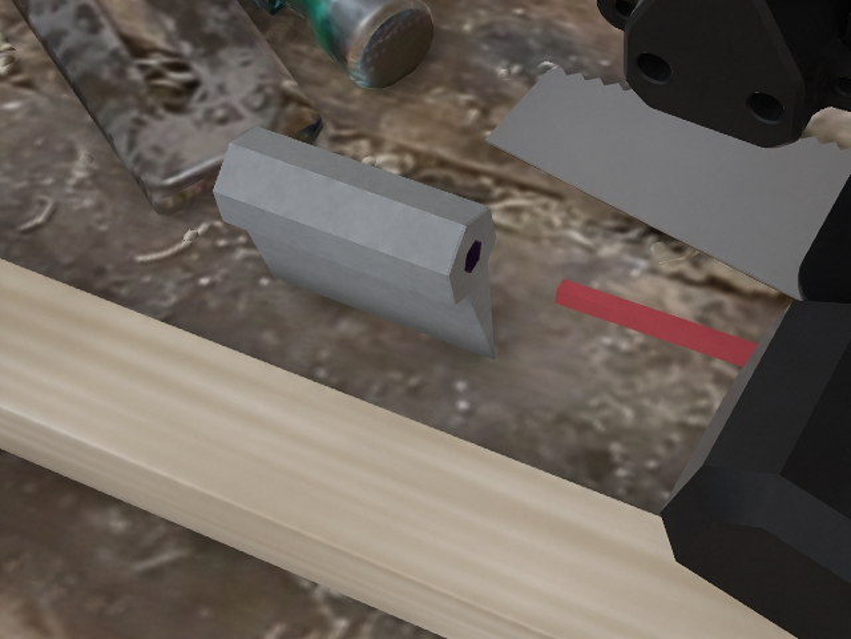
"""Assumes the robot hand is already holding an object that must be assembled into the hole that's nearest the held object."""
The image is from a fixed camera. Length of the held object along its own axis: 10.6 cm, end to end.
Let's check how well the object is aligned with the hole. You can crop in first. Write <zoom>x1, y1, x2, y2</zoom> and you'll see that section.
<zoom>330, 150, 700, 520</zoom>
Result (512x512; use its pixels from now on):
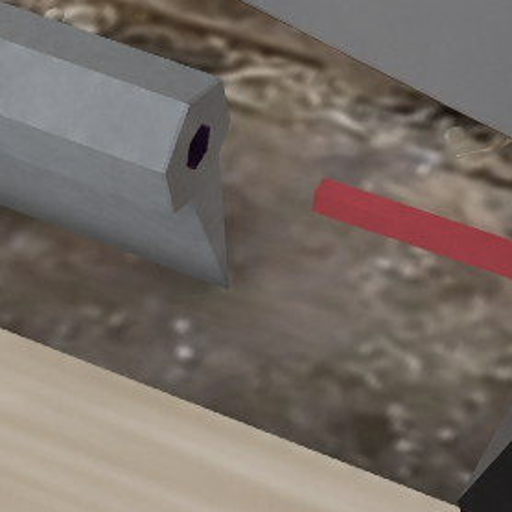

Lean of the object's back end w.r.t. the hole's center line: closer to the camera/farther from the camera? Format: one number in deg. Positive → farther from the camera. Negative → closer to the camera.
-0.1

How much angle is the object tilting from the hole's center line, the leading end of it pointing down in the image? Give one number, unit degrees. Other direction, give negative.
0.9
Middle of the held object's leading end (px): (320, 195)
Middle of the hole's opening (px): (198, 147)

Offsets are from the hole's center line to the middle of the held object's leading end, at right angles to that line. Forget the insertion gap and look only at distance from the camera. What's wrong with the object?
Too close to the camera.

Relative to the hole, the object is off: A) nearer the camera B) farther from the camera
A
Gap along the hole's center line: 2.2 cm
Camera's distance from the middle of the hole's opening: 53.3 cm
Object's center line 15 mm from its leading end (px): (414, 226)
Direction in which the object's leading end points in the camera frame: [-0.88, -0.31, 0.37]
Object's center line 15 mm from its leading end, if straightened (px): (413, 228)
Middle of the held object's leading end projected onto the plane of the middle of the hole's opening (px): (187, 148)
